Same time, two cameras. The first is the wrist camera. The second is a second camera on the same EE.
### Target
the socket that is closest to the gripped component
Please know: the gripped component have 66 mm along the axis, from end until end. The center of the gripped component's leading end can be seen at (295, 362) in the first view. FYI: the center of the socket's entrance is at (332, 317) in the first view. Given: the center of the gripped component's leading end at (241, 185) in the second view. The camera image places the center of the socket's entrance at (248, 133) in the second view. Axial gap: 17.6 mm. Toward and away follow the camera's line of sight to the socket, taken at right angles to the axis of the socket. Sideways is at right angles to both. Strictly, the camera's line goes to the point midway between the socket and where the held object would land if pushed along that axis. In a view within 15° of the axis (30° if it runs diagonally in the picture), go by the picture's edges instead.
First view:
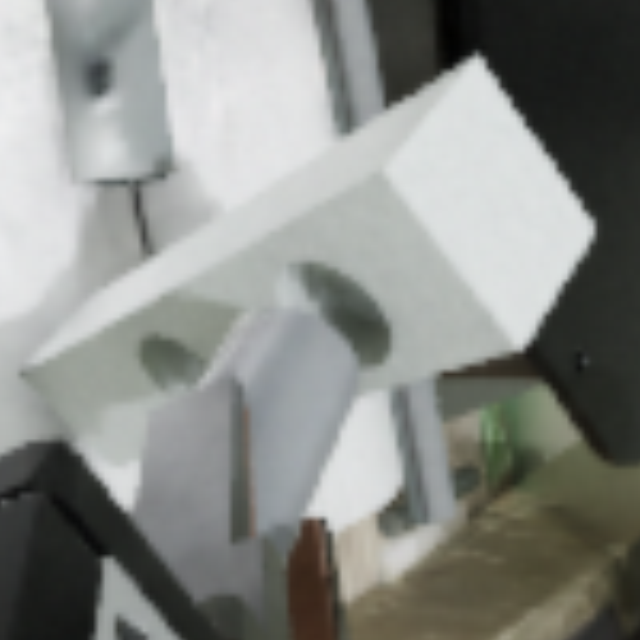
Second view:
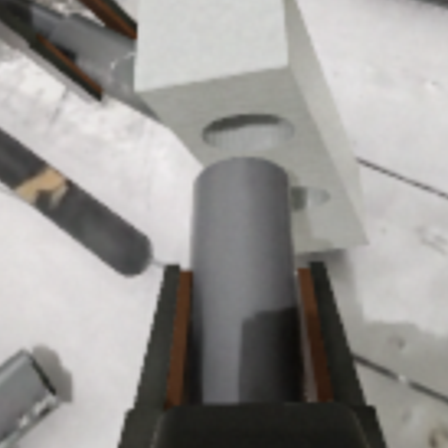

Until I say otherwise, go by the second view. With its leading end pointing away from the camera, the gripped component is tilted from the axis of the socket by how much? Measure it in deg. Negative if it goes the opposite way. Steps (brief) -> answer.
If it were straight, the gripped component would be seen about 70° from end-on
It's seen about 54° from end-on
Its rear end leans 70 - 54 = 16° closer to the camera, so its leading end points farther from the camera
Answer: 16
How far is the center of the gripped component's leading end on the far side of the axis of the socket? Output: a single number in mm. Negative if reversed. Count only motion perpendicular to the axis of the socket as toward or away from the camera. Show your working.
The second view: leading end at (241, 185), socket at (248, 133)
The first view: leading end at (295, 362), socket at (332, 317)
Let g be the gap along the axis, d the offset away from the second view's camera, and s the offset to the right in the second view
s ≈ -2.7 mm
In the second view it looks 14.7 mm out along the axis: 0.91 g + 0.42 d = 14.7
In the first view it looks -0.5 mm across the axis (right is positive): -0.56 d + 0.83 s = -0.5
Solving: g = 17.6 mm, d = -3.1 mm
Answer: -3.1
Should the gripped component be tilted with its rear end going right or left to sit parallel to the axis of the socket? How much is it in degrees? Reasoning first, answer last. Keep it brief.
Leading end at (241, 185)
50 mm back along its center line: (247, 366)
If it were straight, that would be at (249, 382)
The difference has a component of 1.1 px left
At about 4.18 px/mm, that's 1.1 / 4.18 = 0.3 mm
Its rear end leans asin(0.3 / 50) = 0° that way
Answer: 0°
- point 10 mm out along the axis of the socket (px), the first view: (309, 348)
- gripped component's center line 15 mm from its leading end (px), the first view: (271, 412)
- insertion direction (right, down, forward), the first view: [0.51, -0.72, 0.47]
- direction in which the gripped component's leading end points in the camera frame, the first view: [0.30, -0.71, 0.64]
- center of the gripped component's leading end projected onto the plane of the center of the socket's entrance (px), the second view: (239, 129)
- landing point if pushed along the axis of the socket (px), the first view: (338, 305)
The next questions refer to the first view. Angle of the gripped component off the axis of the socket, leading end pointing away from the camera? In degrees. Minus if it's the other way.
13
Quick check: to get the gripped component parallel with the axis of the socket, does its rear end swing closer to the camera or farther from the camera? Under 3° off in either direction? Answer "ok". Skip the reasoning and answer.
farther
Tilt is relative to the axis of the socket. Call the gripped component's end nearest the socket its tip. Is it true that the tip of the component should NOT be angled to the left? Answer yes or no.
yes
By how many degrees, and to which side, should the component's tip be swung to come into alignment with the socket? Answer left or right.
8 degrees, right
